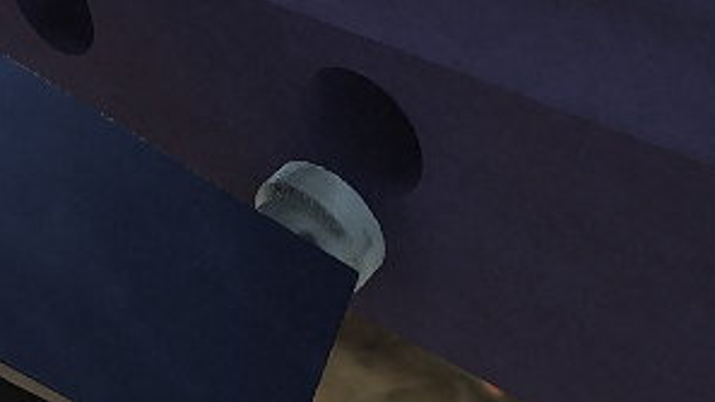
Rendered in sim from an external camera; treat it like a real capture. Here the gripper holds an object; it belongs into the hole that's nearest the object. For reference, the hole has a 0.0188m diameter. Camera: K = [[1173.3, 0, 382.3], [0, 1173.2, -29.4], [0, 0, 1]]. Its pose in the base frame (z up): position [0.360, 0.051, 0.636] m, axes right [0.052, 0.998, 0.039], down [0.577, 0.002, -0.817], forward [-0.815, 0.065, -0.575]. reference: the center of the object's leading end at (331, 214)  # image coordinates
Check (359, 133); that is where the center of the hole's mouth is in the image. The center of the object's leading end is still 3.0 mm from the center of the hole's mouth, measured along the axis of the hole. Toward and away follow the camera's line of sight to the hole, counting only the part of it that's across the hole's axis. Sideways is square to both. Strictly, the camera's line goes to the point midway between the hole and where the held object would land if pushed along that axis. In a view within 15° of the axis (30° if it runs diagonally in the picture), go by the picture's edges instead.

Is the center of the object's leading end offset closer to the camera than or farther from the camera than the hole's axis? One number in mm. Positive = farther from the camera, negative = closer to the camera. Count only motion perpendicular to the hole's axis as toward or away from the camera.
11.8

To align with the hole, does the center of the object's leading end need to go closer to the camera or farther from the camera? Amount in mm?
closer, 11.8 mm

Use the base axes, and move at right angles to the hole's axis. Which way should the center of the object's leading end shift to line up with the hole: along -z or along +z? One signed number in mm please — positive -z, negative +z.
-12.8

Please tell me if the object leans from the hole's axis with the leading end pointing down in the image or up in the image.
up

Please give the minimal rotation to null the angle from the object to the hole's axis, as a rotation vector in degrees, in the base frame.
[-3, -4, 0]

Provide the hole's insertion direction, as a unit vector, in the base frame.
[-0.77, 0.64, 0.00]

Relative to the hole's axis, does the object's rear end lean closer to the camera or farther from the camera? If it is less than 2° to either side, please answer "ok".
farther

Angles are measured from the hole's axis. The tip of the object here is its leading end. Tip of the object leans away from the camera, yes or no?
No
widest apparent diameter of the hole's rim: 154 px
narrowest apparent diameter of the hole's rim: 92 px
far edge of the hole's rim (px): (327, 164)
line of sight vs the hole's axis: 54°
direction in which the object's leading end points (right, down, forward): [0.60, -0.51, 0.62]
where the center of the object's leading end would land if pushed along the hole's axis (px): (346, 201)
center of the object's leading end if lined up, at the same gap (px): (344, 147)
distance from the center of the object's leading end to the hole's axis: 12.9 mm
